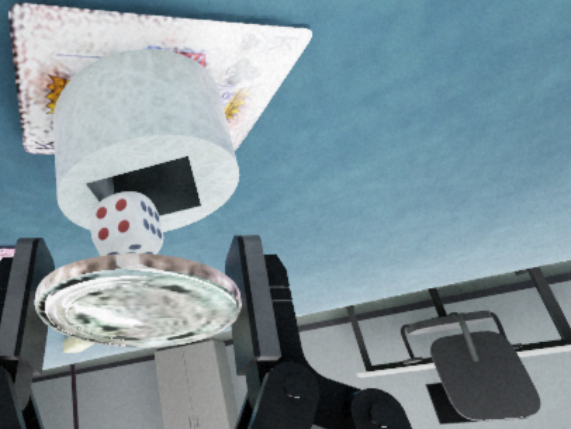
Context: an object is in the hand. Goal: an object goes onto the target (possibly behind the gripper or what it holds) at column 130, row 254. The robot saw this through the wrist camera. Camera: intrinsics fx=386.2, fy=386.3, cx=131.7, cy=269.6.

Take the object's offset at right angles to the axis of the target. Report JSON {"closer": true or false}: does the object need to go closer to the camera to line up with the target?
{"closer": true}
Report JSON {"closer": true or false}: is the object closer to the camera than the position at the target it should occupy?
{"closer": false}
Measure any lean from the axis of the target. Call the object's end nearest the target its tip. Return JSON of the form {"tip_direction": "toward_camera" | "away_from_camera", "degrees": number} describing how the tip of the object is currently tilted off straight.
{"tip_direction": "away_from_camera", "degrees": 9}
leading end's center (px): [137, 305]
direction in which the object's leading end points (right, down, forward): [0.02, -0.88, 0.48]
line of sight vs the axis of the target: 67 degrees
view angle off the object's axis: 66 degrees
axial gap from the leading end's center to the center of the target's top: 15.6 mm
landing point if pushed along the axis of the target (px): [131, 257]
